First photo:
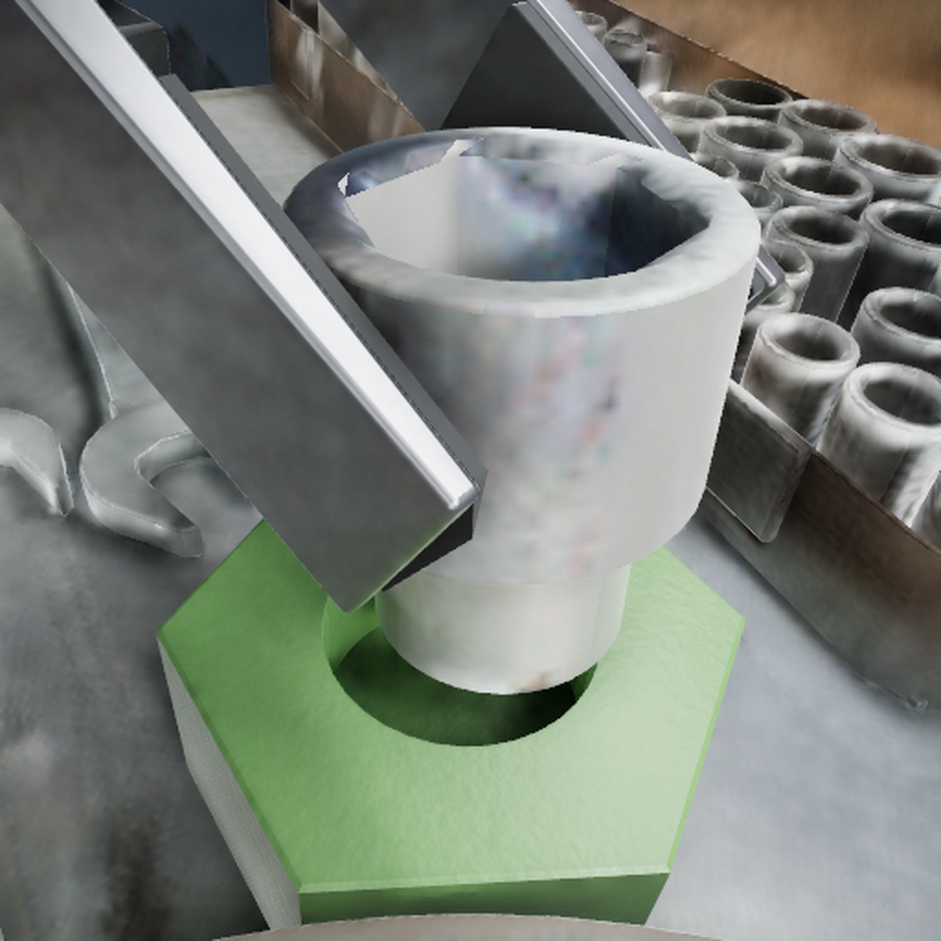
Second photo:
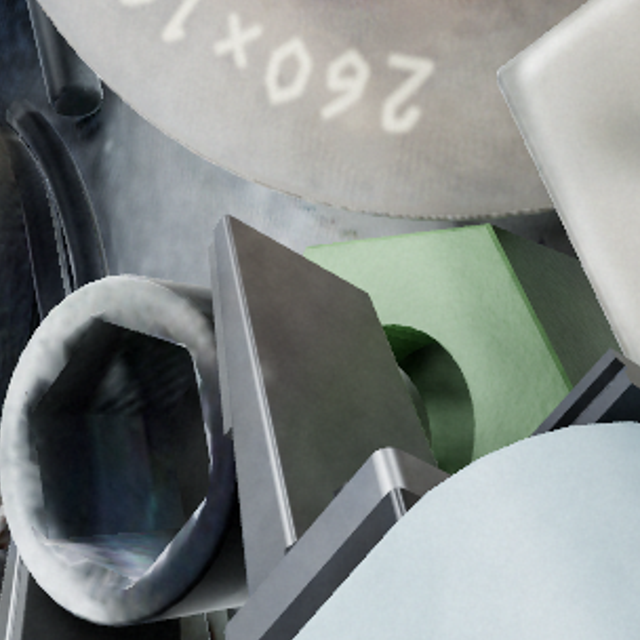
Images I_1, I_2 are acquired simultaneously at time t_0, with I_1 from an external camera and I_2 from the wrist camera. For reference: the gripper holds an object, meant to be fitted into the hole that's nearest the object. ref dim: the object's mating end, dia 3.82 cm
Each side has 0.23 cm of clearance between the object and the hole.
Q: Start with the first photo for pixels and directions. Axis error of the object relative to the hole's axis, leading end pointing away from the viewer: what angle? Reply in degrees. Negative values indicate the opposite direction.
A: -3

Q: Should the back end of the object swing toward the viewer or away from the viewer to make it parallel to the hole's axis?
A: toward

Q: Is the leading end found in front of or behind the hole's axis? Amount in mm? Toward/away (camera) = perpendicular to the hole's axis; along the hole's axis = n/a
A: 3.8 mm behind

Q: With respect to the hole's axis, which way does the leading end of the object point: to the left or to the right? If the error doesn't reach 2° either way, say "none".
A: right

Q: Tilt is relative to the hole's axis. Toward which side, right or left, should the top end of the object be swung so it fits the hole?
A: right
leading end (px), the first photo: x=498, y=598
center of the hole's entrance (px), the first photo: x=462, y=622
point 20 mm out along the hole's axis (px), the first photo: x=472, y=531
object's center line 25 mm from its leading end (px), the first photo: x=505, y=471
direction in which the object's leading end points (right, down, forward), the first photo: [-0.02, 0.79, 0.61]
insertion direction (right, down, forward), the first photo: [-0.08, 0.75, 0.66]
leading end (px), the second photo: x=351, y=445
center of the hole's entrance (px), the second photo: x=382, y=432
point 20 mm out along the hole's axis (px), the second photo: x=317, y=424
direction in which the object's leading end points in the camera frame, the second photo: [0.55, 0.11, 0.83]
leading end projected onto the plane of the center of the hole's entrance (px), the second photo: x=358, y=446
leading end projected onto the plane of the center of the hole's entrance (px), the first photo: x=497, y=608
